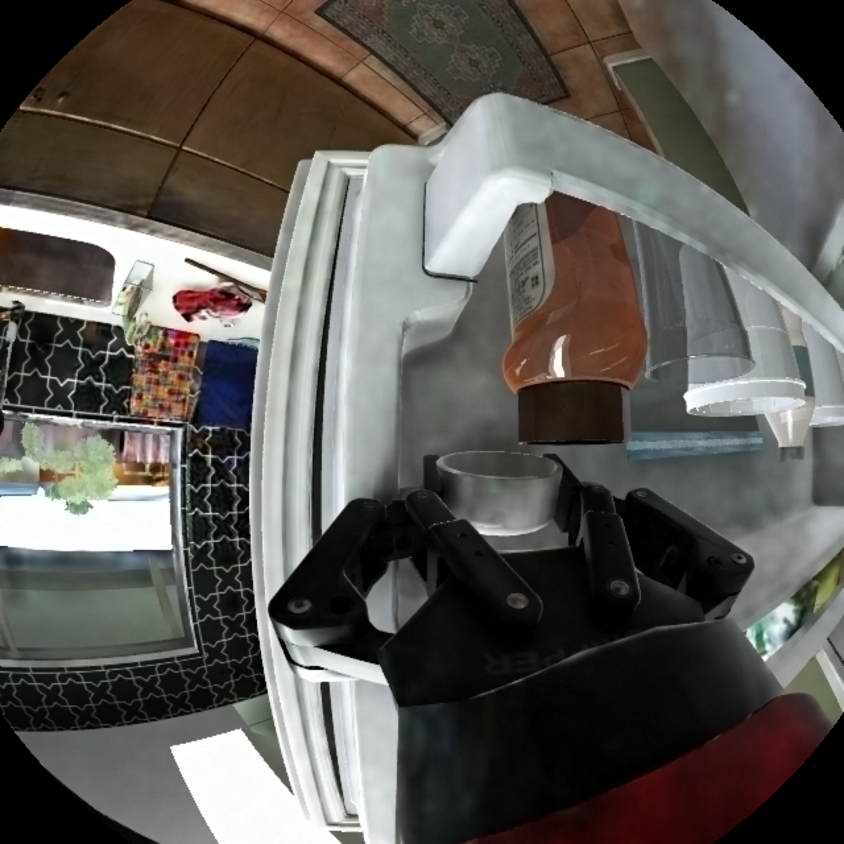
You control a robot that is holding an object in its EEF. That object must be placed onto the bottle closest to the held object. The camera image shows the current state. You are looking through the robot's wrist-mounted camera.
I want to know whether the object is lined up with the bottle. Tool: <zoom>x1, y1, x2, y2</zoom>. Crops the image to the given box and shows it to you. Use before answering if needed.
<zoom>220, 310, 590, 680</zoom>
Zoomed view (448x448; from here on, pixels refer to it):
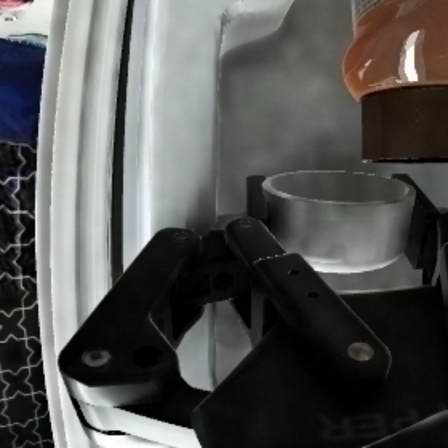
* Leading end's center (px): (339, 184)
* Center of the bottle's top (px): (429, 161)
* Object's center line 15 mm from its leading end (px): (336, 225)
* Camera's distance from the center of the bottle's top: 14.9 cm
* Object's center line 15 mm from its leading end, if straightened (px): (338, 226)
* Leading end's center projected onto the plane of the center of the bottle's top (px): (339, 162)
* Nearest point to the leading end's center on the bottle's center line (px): (428, 184)

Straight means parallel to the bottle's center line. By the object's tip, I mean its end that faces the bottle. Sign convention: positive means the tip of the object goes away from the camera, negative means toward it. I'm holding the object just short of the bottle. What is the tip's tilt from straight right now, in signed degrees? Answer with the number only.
-11

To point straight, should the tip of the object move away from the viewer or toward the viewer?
away

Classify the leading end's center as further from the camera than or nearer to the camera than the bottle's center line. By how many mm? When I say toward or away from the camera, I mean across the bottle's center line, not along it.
Can't tell exactly from this view: somewhere between 3.0 mm nearer and 18.0 mm further. A closer look or another angle would help.

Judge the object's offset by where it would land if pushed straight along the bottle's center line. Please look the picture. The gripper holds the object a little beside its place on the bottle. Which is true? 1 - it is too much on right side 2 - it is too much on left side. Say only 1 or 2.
2

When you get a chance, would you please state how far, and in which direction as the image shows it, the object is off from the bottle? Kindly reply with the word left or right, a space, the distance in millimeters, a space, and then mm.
left 31.4 mm

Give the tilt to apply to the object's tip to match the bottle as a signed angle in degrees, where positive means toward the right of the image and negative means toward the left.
-3°

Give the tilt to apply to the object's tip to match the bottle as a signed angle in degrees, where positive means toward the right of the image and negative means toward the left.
-3°
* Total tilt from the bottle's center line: 11°
